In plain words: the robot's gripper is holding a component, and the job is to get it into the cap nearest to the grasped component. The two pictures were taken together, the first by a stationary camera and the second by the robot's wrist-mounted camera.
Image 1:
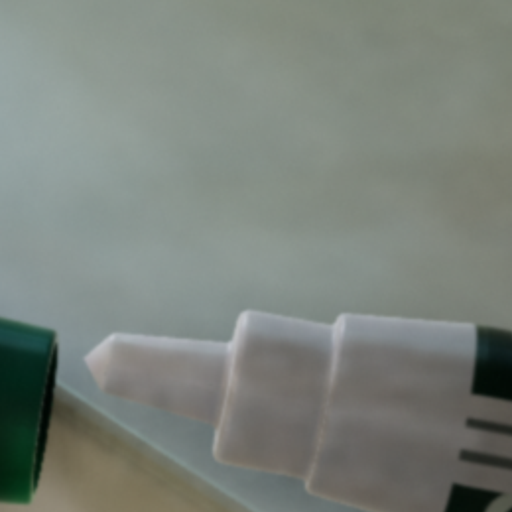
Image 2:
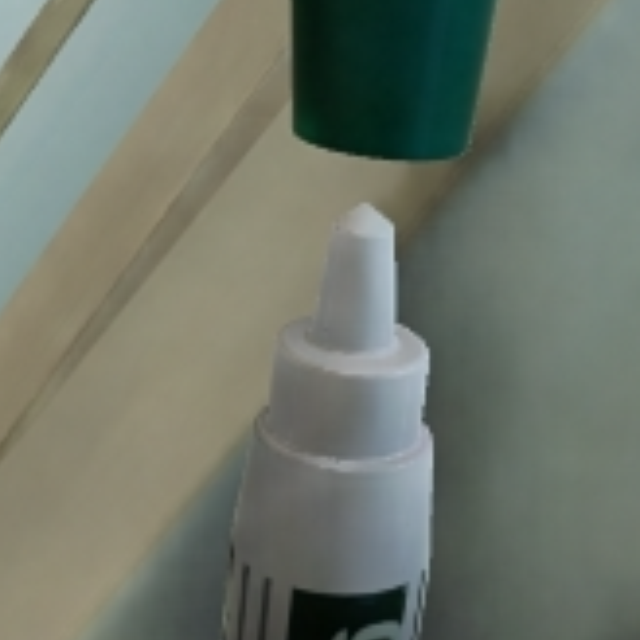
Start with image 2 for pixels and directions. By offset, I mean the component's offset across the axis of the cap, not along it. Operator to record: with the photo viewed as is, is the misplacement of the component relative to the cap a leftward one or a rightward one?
Leftward

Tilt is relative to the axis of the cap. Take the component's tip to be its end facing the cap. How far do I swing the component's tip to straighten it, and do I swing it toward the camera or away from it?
4°, away from the camera

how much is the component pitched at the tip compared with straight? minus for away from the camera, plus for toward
+4°

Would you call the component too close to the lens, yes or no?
Yes

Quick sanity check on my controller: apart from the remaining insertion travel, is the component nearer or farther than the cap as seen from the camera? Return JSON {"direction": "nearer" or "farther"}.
{"direction": "nearer"}
